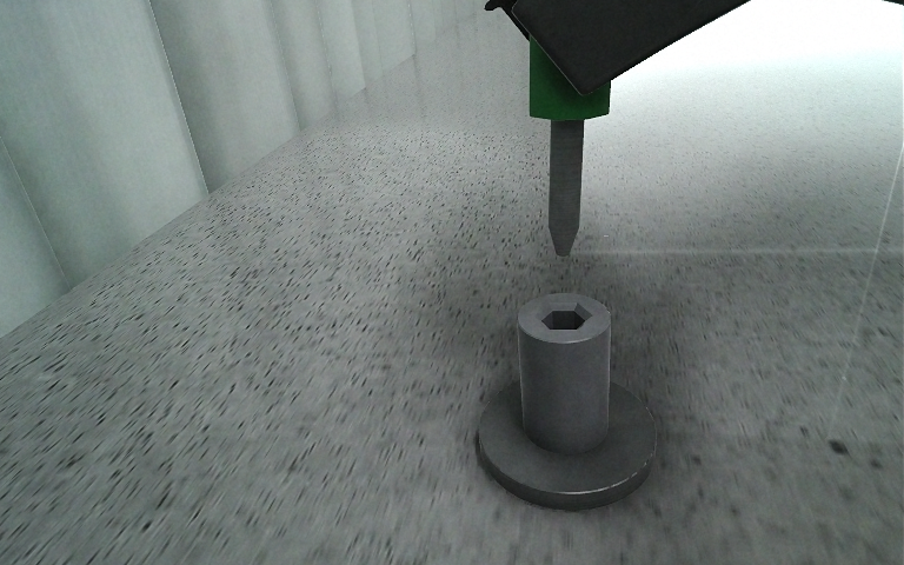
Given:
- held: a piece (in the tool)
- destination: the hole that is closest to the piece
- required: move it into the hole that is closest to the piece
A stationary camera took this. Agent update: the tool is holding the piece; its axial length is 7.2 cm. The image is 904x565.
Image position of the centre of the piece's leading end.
(562,254)
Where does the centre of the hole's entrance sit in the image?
(563,315)
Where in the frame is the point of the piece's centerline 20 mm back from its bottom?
(565,169)
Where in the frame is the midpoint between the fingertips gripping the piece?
(521,44)
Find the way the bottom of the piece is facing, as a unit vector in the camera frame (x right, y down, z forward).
[0.05, 0.90, 0.42]
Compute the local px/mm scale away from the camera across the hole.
2.2
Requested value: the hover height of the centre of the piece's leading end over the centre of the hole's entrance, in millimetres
14.4 mm
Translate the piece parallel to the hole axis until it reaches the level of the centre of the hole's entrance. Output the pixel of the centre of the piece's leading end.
(563,307)
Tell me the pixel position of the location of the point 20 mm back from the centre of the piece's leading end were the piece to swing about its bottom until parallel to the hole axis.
(561,171)
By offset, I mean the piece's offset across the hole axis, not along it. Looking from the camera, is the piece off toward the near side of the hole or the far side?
Far side
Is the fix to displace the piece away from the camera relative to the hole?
No
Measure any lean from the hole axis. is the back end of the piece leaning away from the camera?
yes
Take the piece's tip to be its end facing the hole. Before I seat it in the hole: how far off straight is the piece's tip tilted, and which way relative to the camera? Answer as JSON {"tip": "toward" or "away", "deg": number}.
{"tip": "toward", "deg": 3.9}
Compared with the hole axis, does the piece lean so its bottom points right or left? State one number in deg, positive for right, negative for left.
-2.8
